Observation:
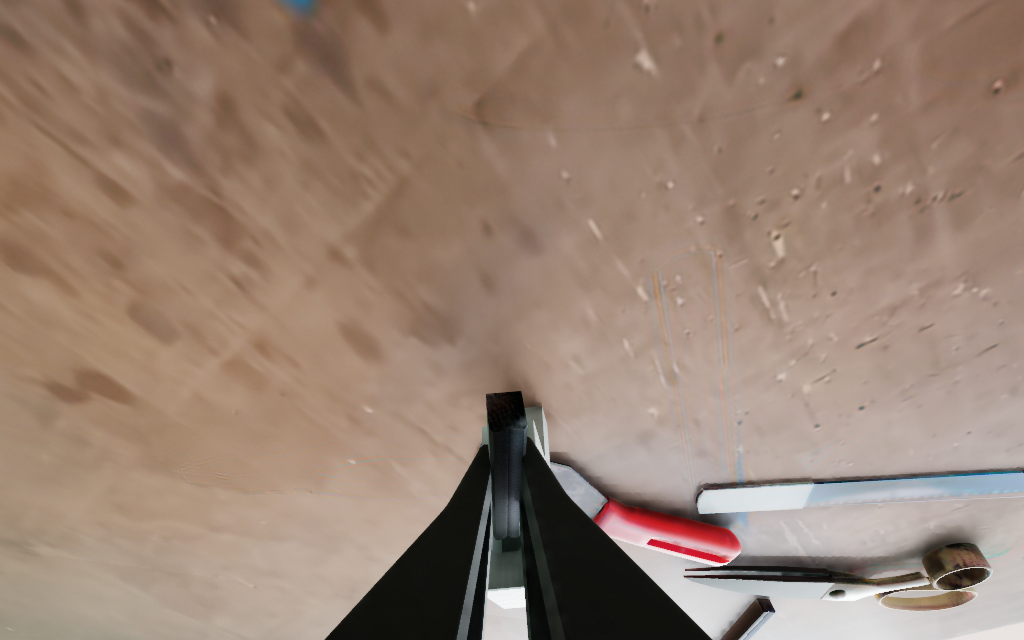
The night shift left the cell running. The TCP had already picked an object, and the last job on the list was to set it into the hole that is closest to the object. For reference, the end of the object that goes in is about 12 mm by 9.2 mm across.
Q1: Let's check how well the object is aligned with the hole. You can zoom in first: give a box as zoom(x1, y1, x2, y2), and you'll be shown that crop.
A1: zoom(400, 430, 550, 580)
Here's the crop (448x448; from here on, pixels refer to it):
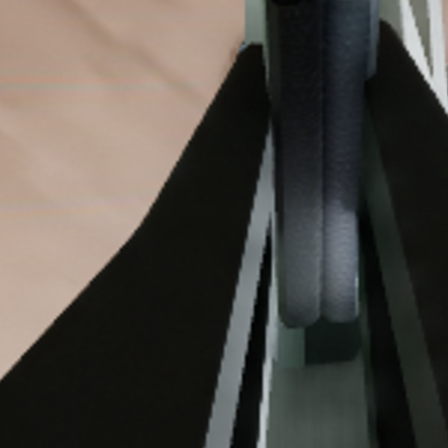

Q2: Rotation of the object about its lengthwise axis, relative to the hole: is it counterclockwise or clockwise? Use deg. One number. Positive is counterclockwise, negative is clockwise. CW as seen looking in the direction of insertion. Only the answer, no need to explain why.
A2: 5

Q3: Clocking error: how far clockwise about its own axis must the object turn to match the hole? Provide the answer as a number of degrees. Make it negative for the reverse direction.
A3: 5

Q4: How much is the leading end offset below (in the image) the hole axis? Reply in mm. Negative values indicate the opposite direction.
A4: -2.5
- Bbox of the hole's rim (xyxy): [271, 233, 362, 369]

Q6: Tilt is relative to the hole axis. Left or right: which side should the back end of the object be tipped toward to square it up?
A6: Left

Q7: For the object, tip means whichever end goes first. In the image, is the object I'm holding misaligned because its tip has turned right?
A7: No
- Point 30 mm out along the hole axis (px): (250, 207)
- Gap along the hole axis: 1.8 mm
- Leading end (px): (315, 269)

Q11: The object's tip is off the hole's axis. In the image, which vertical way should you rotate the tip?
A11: Up

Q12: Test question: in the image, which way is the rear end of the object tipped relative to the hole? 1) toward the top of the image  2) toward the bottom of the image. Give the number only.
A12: 1
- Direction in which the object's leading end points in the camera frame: [-0.02, 0.79, 0.62]
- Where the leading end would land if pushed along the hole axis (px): (318, 274)
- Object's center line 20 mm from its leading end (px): (316, 181)
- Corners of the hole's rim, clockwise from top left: (271, 242), (355, 233), (362, 360), (271, 369)
